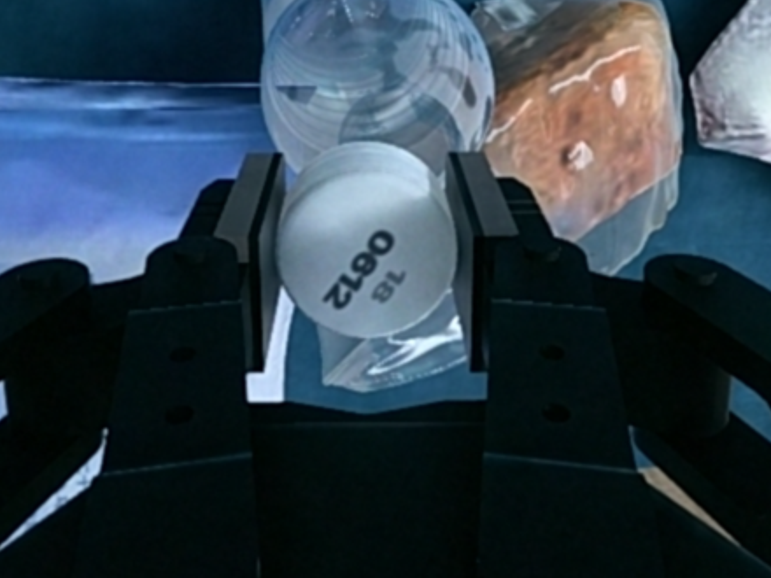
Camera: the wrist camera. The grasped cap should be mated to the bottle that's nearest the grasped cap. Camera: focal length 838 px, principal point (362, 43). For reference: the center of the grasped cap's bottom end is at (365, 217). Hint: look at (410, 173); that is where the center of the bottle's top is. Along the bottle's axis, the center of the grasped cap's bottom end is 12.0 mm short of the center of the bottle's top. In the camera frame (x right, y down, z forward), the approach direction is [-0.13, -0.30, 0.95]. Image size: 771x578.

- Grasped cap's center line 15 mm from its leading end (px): (366, 255)
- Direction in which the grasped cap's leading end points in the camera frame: [0.00, -0.22, 0.98]
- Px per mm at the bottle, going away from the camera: 4.5
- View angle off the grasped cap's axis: 24 deg
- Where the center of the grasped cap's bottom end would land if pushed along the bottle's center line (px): (357, 187)
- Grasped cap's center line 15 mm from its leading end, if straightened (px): (377, 262)
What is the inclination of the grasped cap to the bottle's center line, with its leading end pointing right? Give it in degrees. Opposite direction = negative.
5
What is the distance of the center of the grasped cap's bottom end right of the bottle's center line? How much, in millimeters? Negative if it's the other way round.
-10.9
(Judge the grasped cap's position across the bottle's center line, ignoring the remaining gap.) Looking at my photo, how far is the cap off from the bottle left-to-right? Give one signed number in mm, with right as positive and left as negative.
-10.9 mm
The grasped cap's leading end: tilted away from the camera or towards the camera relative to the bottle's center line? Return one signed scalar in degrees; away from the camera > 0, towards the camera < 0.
7
